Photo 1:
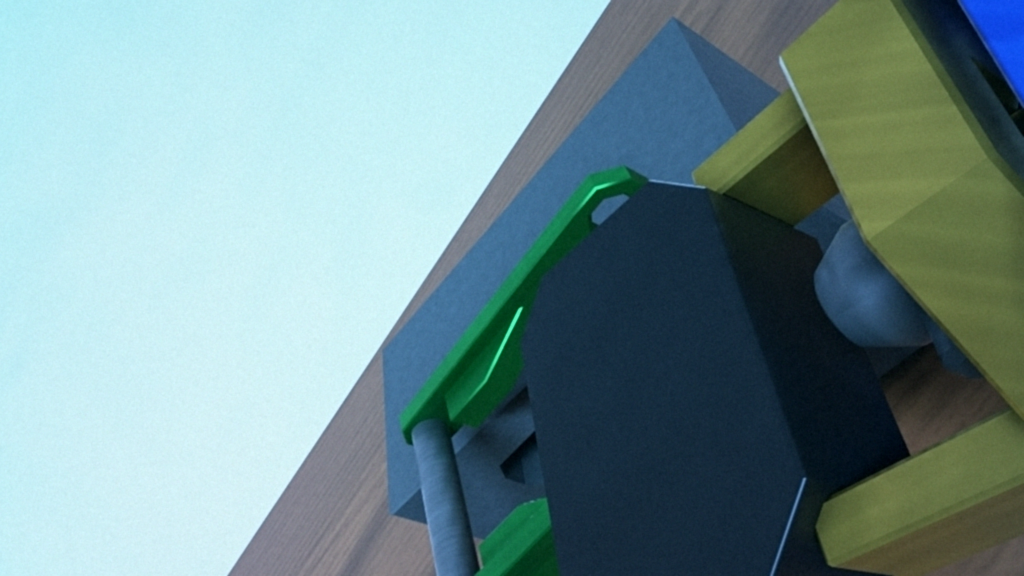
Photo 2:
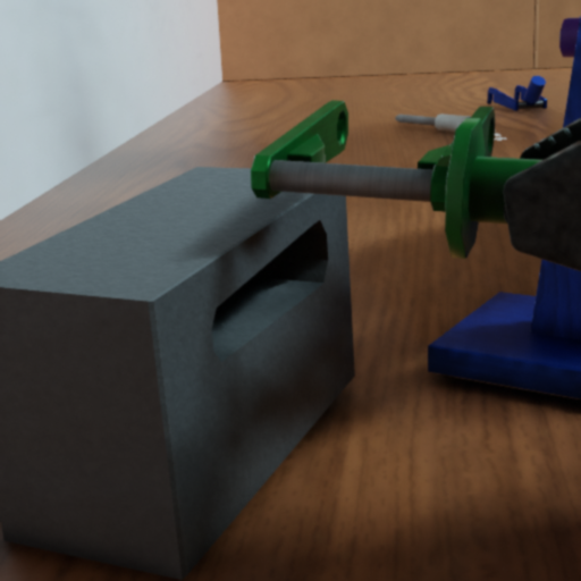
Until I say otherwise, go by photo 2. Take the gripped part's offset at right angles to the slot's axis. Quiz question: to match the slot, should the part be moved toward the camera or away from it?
Away from it
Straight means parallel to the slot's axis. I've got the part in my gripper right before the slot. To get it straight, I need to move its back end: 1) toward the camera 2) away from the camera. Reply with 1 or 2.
1
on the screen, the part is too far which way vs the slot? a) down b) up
b
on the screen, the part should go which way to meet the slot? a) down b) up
a
